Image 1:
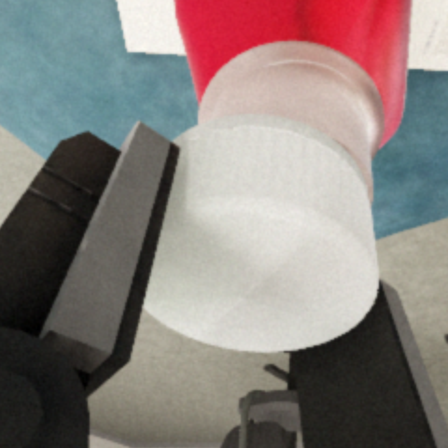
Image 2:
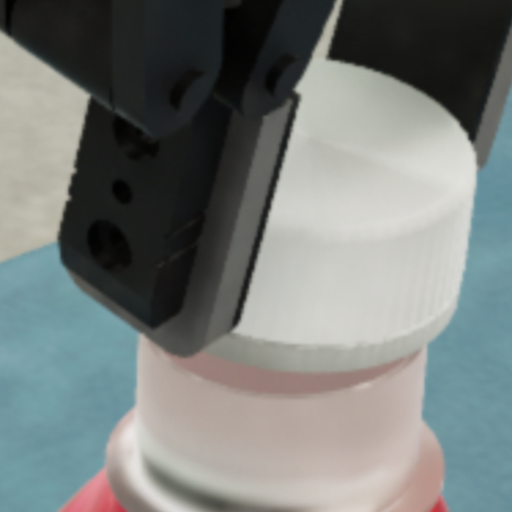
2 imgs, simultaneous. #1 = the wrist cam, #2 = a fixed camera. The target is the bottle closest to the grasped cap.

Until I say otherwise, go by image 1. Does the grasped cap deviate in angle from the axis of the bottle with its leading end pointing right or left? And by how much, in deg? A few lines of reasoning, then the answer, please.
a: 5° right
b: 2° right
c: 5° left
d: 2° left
Leading end at (254, 210)
10 mm back along its center line: (249, 251)
If it were straight, that would be at (247, 253)
The difference has a component of 2.2 px right
At about 5.78 px/mm, that's 2.2 / 5.78 = 0.4 mm
Its tail end leans asin(0.4 / 10) = 2° that way, so its leading end points left
Answer: d

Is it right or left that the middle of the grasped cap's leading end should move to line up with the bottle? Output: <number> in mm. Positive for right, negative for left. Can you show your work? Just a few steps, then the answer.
Leading end at (254, 210), bottle at (279, 200)
Gap along the axis ≈ 3.5 mm
Pushed straight on, it lands at (256, 197)
Its miss has a component of 23.0 px left
Scale that way ≈ 5.19 px/mm
Offset = 23.0 / 5.19 = 4.4 mm
Answer: 4.4

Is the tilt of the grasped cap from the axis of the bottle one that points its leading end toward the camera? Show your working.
If it were straight, the grasped cap would be seen about 49° from end-on
It's seen about 45° from end-on
Its tail end leans 49 - 45 = 4° toward the camera, so its leading end points away from the camera
Answer: No
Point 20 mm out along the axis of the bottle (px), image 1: (268, 290)
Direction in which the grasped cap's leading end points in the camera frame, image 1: [0.13, -0.75, 0.64]
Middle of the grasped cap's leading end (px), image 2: (287, 275)
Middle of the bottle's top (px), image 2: (284, 319)
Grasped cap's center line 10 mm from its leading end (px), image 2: (296, 205)
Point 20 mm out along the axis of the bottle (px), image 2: (290, 174)
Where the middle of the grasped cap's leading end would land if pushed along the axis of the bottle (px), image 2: (286, 300)
